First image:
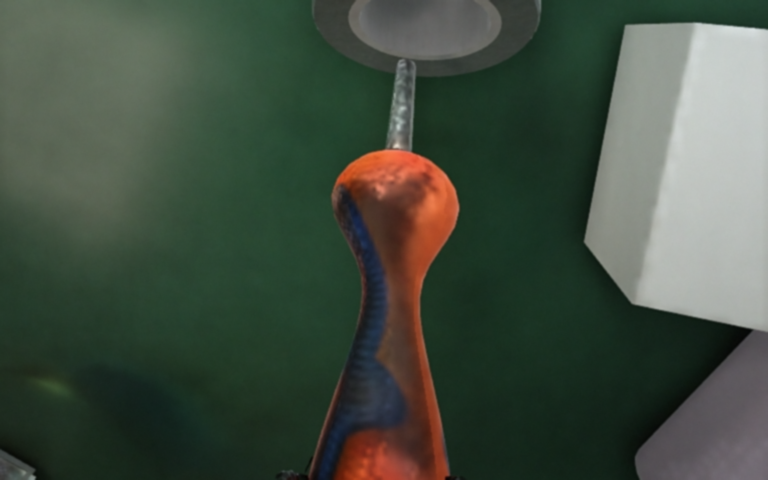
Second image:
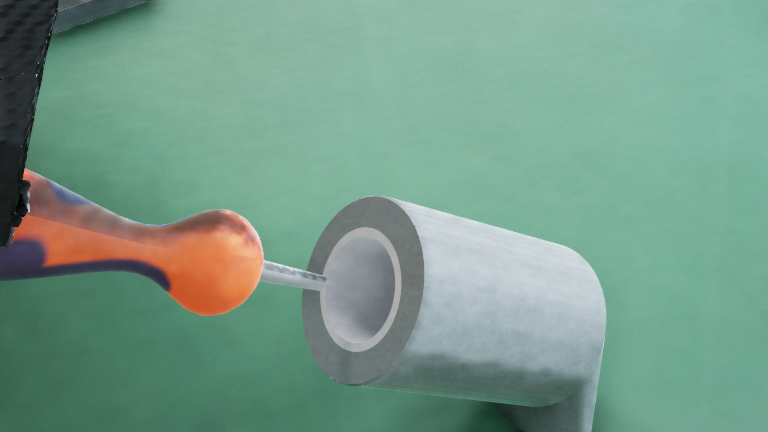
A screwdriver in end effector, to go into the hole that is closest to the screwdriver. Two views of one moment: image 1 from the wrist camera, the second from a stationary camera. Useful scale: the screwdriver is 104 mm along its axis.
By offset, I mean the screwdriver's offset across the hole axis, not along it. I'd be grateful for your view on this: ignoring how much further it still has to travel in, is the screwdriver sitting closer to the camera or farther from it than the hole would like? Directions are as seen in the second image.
farther

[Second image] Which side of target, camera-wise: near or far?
Far.
